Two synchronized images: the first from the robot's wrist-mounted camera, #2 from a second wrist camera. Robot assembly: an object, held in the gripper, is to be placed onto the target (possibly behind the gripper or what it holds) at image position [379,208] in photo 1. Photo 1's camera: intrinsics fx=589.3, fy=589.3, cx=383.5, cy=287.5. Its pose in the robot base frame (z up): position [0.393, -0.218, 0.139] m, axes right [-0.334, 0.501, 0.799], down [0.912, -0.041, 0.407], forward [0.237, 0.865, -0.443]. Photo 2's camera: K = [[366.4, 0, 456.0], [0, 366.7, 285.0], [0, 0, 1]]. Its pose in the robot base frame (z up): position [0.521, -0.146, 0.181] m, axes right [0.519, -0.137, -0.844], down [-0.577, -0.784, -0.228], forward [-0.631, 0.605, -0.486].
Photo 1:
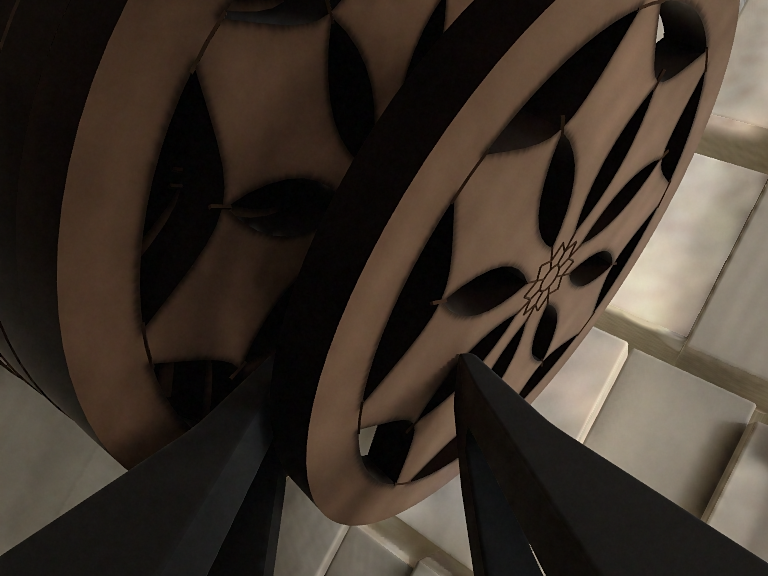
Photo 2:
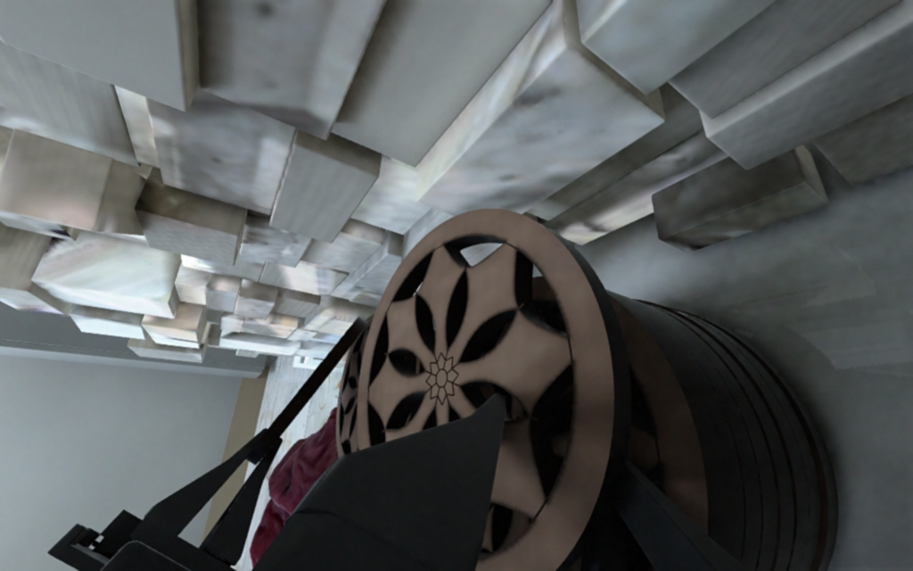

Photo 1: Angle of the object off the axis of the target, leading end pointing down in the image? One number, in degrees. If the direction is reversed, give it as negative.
-8
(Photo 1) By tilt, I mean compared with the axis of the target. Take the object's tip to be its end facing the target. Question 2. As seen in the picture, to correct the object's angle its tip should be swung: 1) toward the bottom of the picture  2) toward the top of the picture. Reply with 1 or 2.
1
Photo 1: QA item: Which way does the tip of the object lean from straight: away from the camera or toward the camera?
The tip leans 5° away from the camera.
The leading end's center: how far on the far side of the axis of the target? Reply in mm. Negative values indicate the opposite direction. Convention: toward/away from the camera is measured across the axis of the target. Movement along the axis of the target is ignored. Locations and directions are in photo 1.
23
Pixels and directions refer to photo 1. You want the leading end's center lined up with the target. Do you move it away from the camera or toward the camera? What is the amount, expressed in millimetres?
Toward, 23 mm
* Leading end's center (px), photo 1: (514, 256)
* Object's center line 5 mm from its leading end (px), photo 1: (532, 267)
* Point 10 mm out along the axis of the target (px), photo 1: (419, 225)
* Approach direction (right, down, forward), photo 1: [-0.80, -0.41, 0.44]
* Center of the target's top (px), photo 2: (518, 443)
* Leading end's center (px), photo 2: (460, 379)
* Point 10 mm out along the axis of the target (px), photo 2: (498, 442)
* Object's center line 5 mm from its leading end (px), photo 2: (450, 379)
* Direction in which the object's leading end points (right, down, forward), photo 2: [0.75, 0.23, 0.62]
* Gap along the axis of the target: 24 mm
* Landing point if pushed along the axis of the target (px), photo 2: (506, 385)
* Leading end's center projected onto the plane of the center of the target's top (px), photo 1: (427, 219)
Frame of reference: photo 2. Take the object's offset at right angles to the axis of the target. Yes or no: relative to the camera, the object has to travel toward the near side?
Yes
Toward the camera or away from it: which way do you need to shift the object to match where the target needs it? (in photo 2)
Toward
